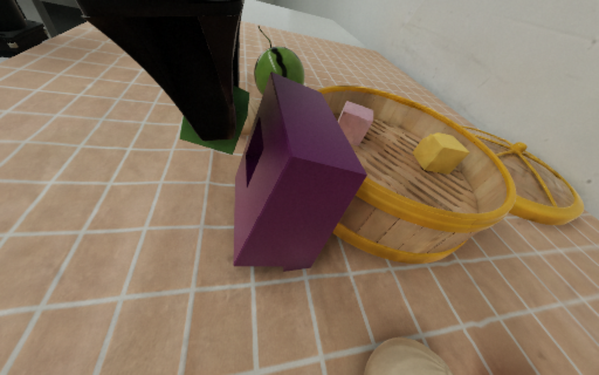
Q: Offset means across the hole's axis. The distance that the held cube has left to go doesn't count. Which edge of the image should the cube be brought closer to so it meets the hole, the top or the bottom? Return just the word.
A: bottom

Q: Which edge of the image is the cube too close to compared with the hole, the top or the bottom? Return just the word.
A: top

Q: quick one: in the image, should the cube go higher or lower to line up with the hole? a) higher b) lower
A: b

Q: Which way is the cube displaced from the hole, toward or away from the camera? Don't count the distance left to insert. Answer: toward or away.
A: away

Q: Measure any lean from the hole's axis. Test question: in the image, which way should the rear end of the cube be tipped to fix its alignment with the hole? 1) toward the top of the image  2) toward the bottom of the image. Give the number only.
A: 2

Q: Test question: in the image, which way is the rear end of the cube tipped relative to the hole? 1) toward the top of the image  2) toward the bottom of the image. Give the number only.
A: 1
